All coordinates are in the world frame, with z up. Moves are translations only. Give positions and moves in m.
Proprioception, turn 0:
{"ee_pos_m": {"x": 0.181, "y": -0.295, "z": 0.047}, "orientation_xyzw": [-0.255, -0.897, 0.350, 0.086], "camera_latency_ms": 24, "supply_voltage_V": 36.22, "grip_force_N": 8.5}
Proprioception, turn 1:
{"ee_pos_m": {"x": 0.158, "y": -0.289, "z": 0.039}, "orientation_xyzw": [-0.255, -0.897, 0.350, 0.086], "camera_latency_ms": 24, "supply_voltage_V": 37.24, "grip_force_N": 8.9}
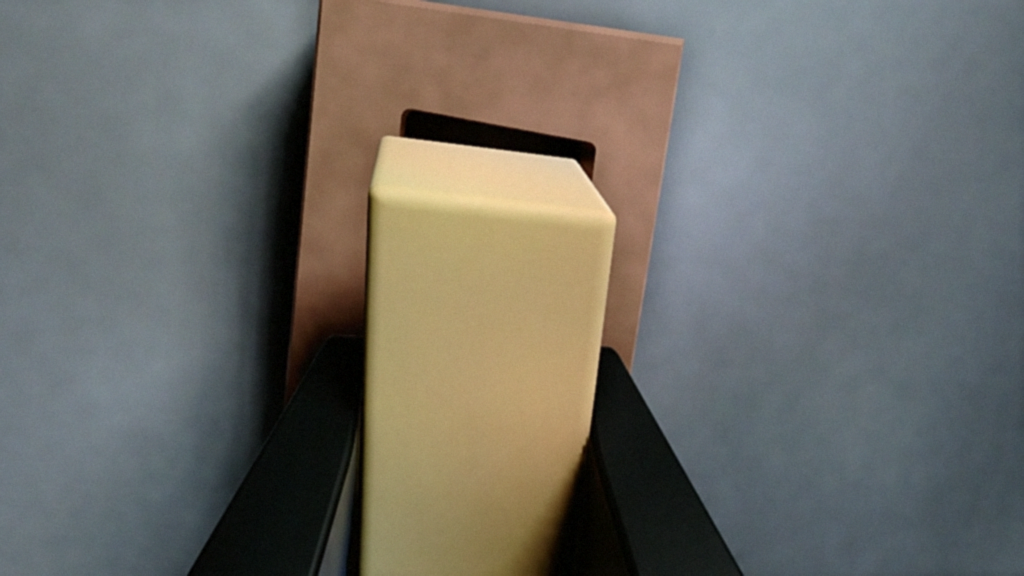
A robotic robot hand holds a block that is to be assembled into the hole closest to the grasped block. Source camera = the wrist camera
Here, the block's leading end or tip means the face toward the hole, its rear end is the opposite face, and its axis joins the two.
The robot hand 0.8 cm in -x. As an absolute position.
{"x": 0.150, "y": -0.289, "z": 0.039}
